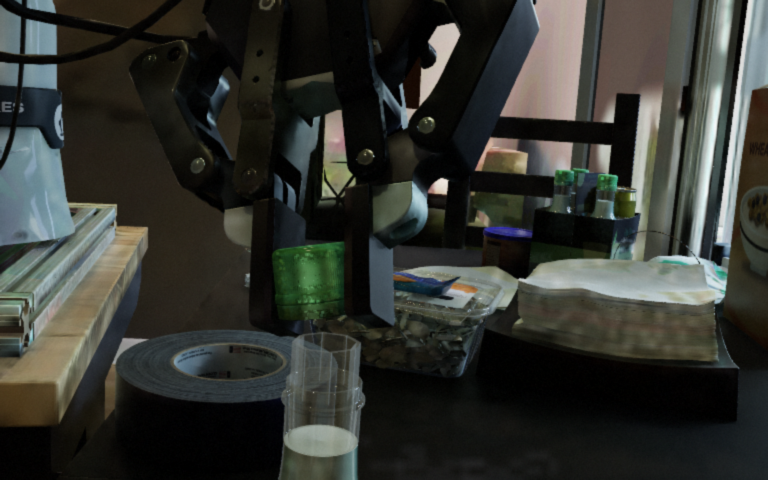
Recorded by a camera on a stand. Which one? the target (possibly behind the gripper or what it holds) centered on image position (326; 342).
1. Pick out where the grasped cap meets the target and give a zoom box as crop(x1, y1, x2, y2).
crop(160, 240, 340, 420)
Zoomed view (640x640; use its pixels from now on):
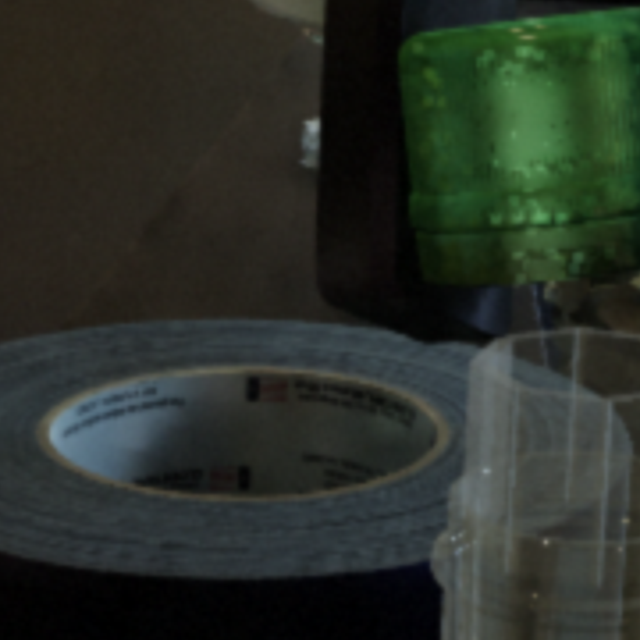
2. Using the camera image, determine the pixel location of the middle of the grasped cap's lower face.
[577, 262]
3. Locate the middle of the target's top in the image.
[592, 363]
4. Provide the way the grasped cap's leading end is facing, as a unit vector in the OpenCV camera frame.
[0.12, 0.99, 0.02]
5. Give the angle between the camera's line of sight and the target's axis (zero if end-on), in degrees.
72 deg
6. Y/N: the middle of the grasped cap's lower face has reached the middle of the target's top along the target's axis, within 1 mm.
No
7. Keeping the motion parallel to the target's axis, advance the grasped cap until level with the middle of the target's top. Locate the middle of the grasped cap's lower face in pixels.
[570, 396]
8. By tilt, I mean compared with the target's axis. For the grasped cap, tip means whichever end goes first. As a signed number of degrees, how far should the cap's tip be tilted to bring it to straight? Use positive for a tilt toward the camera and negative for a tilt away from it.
-9°
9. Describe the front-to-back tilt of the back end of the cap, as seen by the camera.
Leaning away from the camera
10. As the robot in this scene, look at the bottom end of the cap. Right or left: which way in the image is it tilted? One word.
right
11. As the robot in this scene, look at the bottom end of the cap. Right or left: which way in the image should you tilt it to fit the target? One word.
left
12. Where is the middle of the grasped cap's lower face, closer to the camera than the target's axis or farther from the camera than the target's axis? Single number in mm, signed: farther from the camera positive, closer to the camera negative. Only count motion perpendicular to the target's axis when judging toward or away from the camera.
-9.1
